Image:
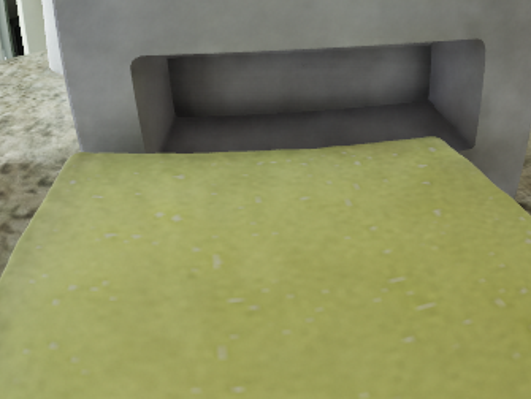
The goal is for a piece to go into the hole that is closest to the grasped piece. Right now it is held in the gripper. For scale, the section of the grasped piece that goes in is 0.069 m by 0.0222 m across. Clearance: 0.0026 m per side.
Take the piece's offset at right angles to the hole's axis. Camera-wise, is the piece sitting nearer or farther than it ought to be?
farther
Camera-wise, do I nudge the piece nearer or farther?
nearer
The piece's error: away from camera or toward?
Away from the camera.
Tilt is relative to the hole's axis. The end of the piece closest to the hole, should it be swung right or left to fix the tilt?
It should be swung right.
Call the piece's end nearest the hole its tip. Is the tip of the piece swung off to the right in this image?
No.
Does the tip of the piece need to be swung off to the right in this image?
Yes.
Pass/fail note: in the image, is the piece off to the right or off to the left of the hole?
Off to the left
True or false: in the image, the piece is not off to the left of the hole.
False
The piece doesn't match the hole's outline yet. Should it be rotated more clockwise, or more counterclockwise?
It should be rotated more counterclockwise.
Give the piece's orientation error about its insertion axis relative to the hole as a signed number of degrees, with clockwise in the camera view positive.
3°
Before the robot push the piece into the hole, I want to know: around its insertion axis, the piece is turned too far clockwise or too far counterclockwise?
Too far clockwise
